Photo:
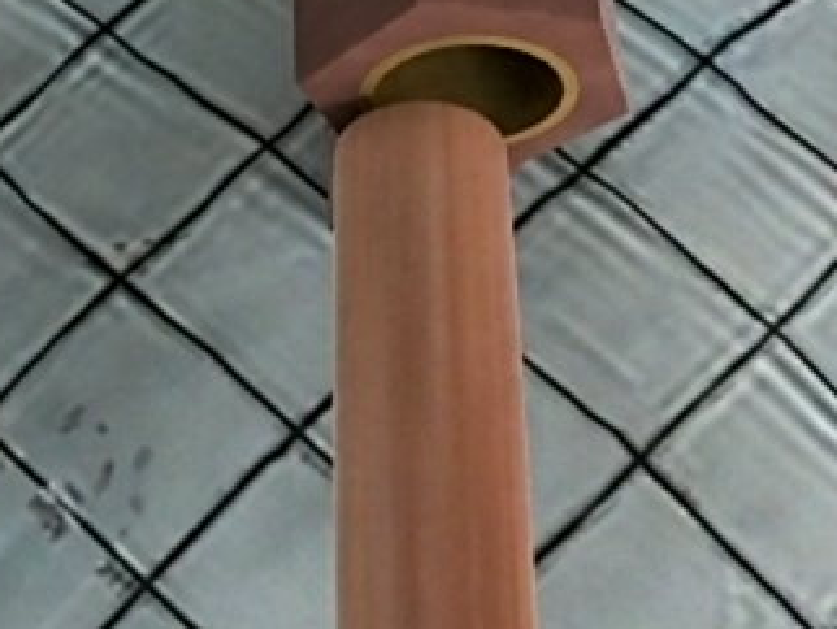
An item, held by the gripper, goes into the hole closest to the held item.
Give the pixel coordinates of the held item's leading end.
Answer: [420, 149]
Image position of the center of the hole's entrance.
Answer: [468, 96]
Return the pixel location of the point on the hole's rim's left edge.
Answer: [372, 103]
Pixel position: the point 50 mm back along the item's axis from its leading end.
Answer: [429, 434]
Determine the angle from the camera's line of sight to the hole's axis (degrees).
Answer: 57.4°
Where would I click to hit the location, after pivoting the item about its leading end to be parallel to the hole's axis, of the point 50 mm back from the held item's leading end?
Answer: [438, 452]
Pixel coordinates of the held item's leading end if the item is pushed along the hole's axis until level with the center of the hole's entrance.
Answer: [418, 123]
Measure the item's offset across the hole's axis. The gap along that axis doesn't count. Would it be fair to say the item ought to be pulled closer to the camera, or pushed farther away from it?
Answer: pulled
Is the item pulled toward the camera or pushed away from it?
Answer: pushed
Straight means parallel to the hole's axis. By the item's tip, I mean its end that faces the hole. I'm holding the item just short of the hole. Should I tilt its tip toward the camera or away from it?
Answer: Toward the camera.
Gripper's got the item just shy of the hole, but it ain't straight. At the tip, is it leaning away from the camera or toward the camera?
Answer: Away
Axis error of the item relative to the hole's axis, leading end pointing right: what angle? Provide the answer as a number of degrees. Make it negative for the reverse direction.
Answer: 1.0
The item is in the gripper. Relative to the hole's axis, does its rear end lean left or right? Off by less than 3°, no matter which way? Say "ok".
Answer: ok
